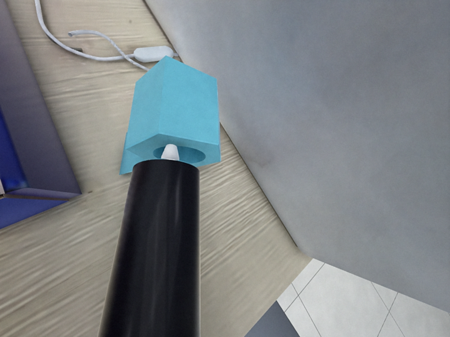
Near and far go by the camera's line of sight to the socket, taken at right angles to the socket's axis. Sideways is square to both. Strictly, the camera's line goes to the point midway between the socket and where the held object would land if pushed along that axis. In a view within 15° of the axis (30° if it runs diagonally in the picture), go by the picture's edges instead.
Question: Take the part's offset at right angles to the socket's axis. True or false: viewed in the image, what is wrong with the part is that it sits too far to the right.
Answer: False
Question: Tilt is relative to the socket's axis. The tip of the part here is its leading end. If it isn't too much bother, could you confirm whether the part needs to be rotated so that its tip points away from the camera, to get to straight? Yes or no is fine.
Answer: No
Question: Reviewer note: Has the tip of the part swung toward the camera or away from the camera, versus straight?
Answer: The tip has swung 8° away from the camera.
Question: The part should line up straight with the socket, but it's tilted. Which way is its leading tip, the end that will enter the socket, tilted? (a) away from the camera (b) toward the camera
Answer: a
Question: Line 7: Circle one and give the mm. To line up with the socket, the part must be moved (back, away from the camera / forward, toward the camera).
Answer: Back, away from the camera, 19.6 mm
